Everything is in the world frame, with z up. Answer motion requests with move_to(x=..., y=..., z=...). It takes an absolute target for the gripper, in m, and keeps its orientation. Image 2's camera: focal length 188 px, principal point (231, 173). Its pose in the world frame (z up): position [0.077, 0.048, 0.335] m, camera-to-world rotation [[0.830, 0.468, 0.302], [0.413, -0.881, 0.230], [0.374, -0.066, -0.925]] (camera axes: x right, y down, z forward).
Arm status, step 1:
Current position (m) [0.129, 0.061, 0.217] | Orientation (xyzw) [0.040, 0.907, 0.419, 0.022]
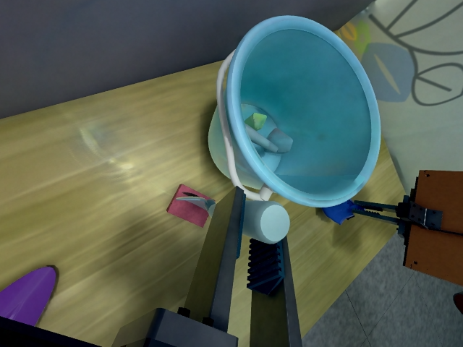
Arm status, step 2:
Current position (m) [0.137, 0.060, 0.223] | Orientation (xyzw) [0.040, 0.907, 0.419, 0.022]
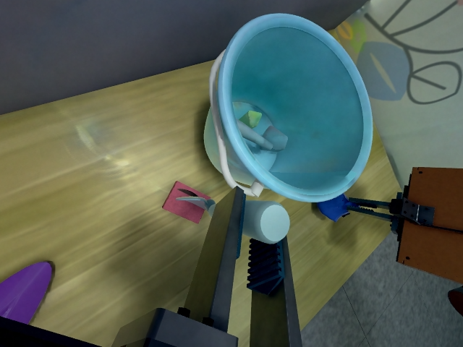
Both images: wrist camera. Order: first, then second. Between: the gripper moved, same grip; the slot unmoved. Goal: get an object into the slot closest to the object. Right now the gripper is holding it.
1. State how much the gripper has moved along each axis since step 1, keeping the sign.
[0.008, -0.001, 0.006]

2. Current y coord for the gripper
0.060
